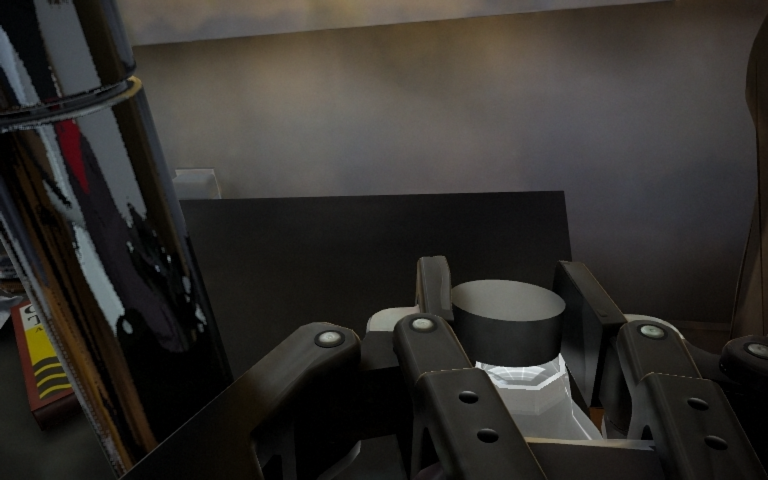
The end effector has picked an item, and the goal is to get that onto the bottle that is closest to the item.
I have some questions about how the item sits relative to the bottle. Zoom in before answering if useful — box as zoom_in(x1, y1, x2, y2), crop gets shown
zoom_in(380, 240, 590, 450)
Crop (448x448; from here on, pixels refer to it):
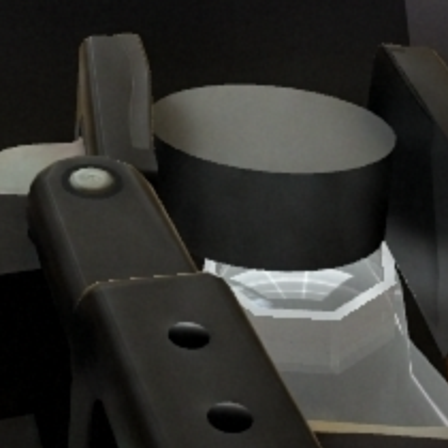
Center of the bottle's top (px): (298, 253)
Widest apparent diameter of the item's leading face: 245 px
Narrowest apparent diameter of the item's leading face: 99 px
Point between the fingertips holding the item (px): (252, 108)
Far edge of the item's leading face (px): (258, 169)
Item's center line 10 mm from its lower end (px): (267, 140)
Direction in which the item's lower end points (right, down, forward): [-0.02, 0.96, 0.27]
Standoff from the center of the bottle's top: 6.1 mm
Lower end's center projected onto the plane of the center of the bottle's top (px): (262, 253)
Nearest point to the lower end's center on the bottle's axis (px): (297, 215)
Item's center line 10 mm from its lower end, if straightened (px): (259, 150)
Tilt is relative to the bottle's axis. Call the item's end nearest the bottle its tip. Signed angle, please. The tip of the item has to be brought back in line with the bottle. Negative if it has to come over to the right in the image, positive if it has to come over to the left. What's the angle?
-5.9°
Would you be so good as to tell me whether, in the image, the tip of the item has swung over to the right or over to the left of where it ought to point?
It has swung 5.9° over to the left.
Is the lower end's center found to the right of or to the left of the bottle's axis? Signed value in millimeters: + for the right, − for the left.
-4.4
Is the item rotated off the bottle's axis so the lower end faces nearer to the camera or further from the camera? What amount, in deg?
14.9 degrees nearer
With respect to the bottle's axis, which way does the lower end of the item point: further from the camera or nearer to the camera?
Nearer
